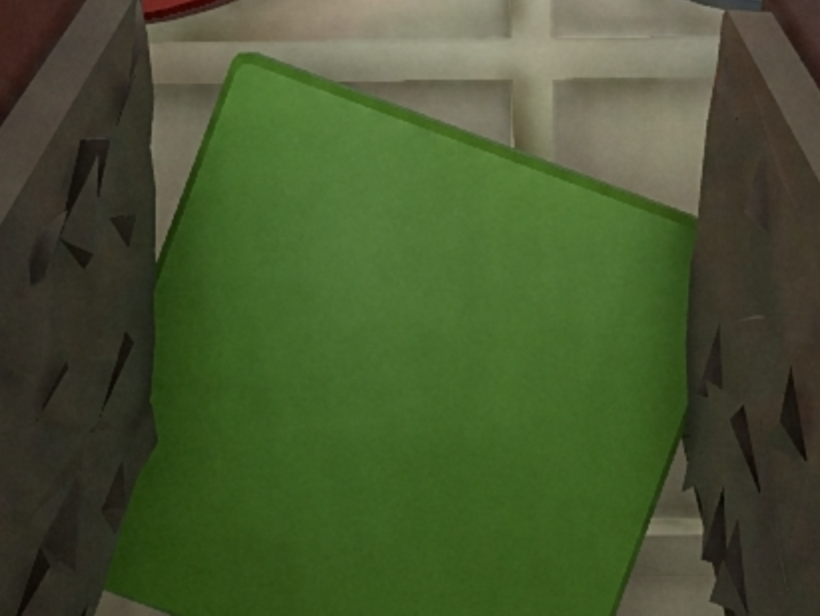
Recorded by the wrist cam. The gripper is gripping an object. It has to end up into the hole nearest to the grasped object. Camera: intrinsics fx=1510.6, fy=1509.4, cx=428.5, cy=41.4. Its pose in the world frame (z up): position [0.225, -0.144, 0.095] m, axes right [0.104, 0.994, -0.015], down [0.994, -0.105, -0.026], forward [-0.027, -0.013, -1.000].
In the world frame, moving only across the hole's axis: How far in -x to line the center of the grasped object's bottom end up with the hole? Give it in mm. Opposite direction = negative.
2.4
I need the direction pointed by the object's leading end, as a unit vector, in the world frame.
[-0.02, -0.02, -1.00]
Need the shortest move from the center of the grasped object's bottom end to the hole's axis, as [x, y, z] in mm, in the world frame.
[-2.4, -6.4, 0.0]
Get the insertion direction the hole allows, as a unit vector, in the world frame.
[0.00, 0.00, -1.00]
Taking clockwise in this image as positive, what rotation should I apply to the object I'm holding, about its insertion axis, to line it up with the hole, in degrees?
-21.3°
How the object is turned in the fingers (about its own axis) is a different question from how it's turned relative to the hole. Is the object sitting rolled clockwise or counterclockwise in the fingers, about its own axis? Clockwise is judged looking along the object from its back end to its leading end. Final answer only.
Clockwise
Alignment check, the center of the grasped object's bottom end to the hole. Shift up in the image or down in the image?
Up
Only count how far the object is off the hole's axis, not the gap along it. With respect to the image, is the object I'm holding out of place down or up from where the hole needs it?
down
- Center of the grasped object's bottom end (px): (400, 385)
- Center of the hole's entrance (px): (295, 308)
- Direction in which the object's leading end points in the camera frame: [0.00, 0.01, 1.00]
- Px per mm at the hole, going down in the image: 17.0
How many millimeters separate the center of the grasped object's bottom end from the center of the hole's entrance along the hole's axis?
Can't tell exactly from nearly end-on: roughly 7 to 18 mm. A side view would settle it.
